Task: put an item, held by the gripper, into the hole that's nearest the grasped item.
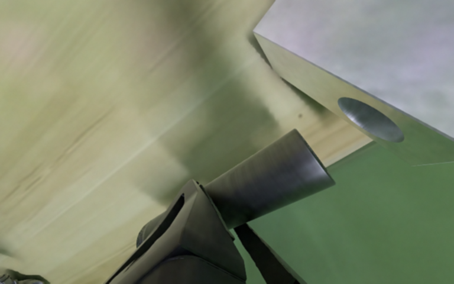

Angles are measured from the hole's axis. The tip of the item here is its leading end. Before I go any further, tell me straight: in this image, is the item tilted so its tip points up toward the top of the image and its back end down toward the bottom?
No
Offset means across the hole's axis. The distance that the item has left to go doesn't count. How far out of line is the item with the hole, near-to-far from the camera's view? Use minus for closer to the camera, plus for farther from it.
-13.6 mm
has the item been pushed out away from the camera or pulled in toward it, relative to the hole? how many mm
pulled in toward the camera, 13.6 mm
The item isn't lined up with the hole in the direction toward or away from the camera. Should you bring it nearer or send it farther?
Farther
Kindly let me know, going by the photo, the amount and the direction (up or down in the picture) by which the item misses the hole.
Up, 2.3 mm
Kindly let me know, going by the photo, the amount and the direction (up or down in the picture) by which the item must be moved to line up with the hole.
Down, 2.3 mm
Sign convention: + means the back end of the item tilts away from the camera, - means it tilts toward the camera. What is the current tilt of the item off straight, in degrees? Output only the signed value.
+2
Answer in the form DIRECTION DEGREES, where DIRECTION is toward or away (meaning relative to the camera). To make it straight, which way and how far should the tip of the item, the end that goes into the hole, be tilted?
away 2
